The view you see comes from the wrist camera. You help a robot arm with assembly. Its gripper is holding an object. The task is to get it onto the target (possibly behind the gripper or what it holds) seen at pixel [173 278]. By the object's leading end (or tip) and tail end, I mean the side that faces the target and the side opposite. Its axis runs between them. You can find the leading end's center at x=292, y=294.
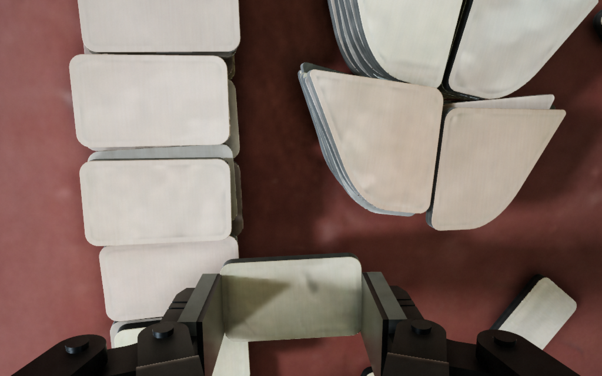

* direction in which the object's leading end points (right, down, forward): [-0.03, -0.17, 0.98]
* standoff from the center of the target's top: 12.2 mm
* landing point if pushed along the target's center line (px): x=287, y=280
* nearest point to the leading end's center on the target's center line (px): x=169, y=292
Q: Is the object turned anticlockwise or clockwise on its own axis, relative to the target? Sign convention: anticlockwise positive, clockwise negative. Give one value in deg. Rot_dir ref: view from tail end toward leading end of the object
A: 0.5
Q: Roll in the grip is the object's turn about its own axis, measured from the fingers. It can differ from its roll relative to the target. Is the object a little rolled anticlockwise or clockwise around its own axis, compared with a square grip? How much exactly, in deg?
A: 2.7° anticlockwise
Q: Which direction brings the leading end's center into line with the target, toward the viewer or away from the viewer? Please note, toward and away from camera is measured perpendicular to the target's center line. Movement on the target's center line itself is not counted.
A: toward
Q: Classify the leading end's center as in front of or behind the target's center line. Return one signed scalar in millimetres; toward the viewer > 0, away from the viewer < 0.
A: -5.5
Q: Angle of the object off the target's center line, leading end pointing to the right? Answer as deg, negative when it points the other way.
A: 8.7
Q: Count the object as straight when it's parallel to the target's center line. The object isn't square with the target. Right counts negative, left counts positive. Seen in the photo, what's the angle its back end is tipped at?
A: 8.7°
